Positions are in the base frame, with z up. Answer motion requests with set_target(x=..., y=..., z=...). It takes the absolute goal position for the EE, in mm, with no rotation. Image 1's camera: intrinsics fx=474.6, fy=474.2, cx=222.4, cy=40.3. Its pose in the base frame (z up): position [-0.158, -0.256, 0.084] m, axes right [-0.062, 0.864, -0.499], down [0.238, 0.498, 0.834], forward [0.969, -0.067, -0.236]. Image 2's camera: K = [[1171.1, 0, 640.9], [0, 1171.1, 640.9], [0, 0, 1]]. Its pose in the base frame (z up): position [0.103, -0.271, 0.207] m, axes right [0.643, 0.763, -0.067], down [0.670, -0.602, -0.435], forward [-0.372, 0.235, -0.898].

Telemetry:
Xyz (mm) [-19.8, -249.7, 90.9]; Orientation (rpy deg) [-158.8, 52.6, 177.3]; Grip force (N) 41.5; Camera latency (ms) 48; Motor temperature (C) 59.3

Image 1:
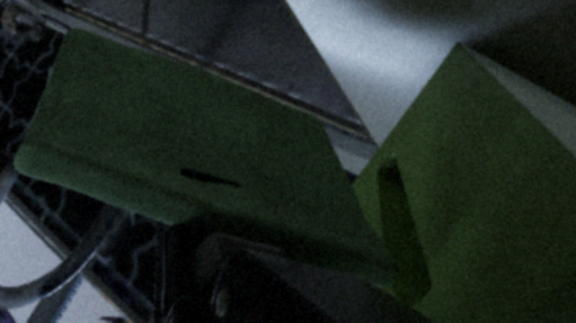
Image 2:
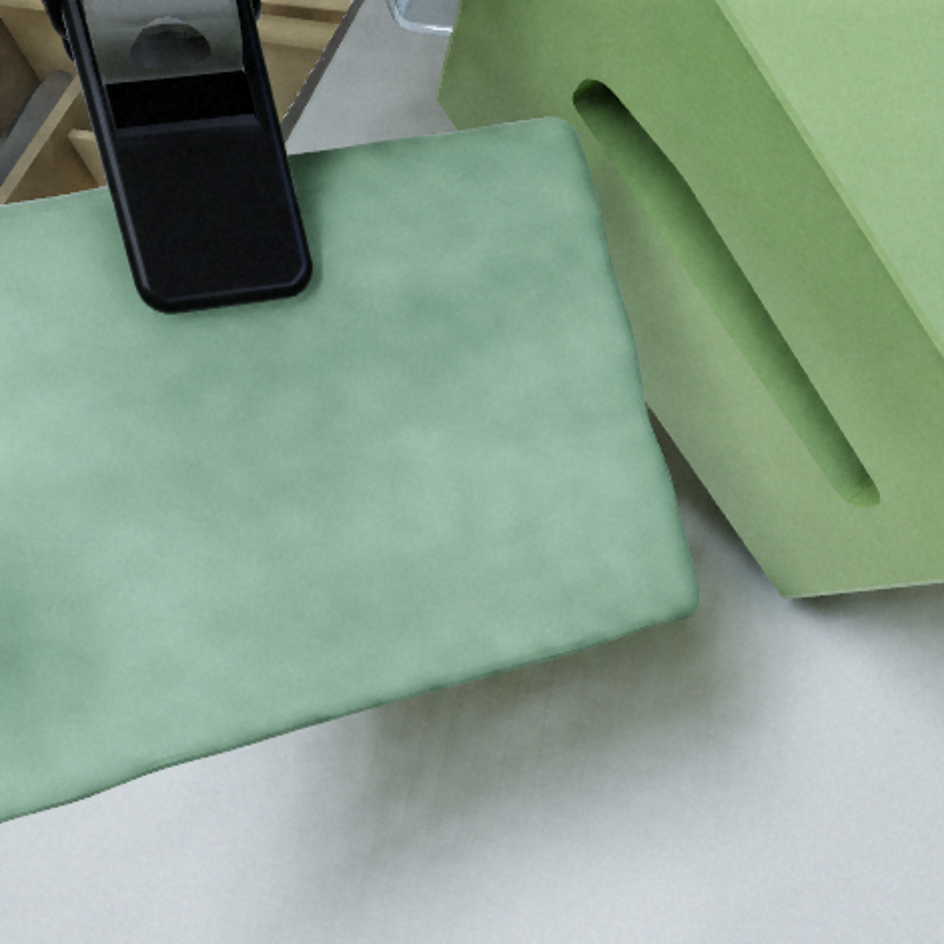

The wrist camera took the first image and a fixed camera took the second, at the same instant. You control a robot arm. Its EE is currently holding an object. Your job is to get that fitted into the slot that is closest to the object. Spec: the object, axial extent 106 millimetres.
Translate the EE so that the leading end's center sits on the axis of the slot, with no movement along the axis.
set_target(x=-19.4, y=-249.7, z=91.0)

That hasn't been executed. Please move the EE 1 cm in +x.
set_target(x=-9.8, y=-249.7, z=90.9)
